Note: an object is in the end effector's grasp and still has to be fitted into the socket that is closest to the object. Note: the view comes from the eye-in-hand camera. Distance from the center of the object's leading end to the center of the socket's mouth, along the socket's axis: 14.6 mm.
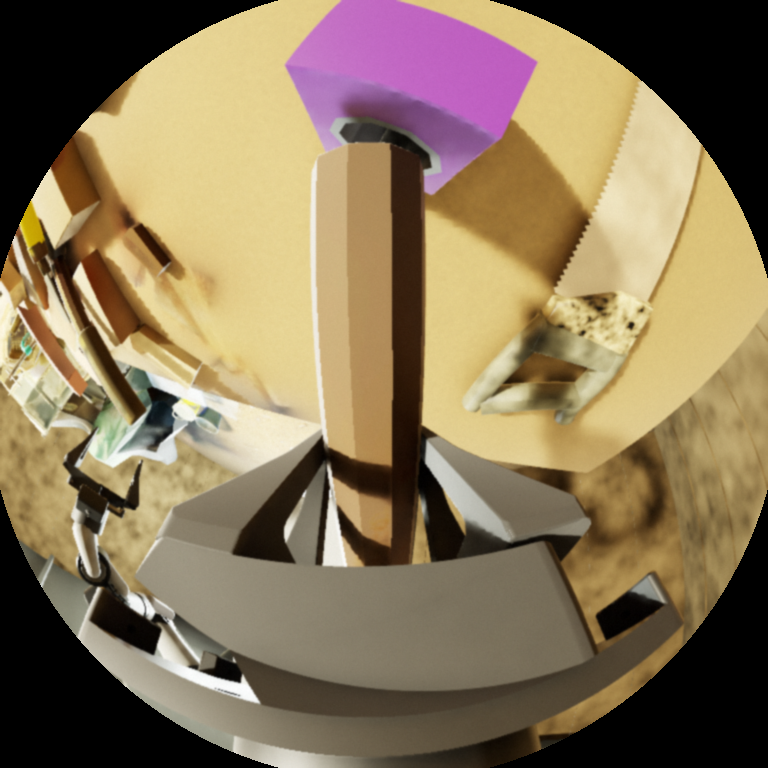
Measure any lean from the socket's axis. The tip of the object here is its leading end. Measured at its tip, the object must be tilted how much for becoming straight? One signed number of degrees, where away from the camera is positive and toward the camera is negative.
-11.5°

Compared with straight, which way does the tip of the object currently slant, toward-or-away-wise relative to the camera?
Away from the camera

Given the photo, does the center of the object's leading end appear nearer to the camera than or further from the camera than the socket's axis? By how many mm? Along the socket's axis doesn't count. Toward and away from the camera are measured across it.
Nearer, 14 mm
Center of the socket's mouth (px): (385, 148)
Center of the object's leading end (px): (367, 166)
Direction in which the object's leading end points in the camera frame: [-0.01, -0.95, -0.32]
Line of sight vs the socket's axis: 68.1°
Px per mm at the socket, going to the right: 2.6
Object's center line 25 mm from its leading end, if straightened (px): (337, 233)
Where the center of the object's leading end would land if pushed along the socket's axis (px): (386, 132)
